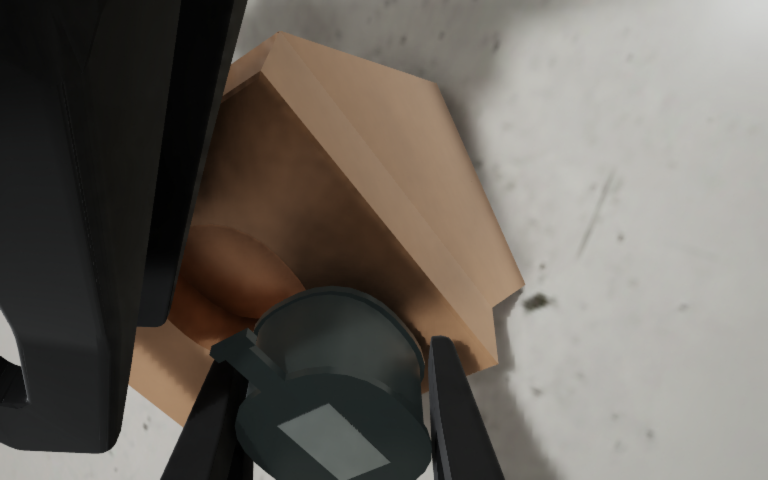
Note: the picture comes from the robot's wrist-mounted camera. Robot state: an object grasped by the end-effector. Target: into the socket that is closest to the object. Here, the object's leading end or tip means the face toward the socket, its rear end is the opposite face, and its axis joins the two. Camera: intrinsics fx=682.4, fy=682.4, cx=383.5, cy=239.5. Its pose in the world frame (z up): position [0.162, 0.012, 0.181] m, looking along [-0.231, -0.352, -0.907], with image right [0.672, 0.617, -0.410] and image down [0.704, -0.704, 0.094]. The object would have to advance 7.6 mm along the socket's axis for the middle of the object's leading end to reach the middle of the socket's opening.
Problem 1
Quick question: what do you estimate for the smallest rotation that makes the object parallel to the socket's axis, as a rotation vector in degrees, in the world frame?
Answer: [2, -3, -2]
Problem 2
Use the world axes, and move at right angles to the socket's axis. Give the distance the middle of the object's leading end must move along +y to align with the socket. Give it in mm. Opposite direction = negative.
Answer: -8
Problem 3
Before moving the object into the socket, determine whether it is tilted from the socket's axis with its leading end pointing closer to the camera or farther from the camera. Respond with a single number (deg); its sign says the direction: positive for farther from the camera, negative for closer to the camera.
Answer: +1
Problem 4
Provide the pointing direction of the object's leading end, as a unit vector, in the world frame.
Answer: [-0.62, 0.13, -0.78]
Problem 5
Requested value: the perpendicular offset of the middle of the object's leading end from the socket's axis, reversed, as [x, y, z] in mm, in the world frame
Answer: [-18.0, -8.4, 11.1]
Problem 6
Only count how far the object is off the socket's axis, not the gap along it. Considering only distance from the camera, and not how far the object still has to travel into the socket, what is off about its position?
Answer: It is too far from the camera
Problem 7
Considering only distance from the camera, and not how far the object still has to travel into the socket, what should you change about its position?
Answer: Move it closer to the camera
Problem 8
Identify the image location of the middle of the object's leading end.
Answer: x=340, y=353
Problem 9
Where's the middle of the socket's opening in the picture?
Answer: x=228, y=297
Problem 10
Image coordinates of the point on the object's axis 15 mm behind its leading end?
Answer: x=336, y=418
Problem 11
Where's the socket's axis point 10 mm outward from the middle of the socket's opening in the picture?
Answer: x=216, y=334
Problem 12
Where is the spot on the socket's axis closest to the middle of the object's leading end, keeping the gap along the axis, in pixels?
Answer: x=219, y=324
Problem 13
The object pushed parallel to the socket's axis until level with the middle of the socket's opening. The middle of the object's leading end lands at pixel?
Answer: x=343, y=325
